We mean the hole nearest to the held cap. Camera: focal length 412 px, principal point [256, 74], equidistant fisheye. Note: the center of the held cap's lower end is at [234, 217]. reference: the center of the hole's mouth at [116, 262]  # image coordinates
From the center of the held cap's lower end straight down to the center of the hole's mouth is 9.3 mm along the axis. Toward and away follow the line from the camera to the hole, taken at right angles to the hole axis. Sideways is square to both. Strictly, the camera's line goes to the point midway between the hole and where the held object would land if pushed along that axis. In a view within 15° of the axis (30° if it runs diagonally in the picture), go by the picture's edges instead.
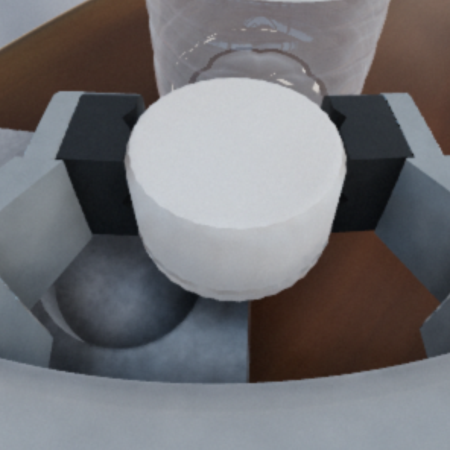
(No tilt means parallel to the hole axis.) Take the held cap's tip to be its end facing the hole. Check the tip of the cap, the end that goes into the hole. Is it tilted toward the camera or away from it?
Toward the camera
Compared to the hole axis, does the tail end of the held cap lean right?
Yes
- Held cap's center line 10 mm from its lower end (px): [235, 178]
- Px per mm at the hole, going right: 5.3
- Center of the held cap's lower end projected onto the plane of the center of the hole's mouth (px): [233, 238]
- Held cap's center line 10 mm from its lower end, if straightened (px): [235, 187]
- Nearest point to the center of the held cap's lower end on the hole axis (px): [103, 243]
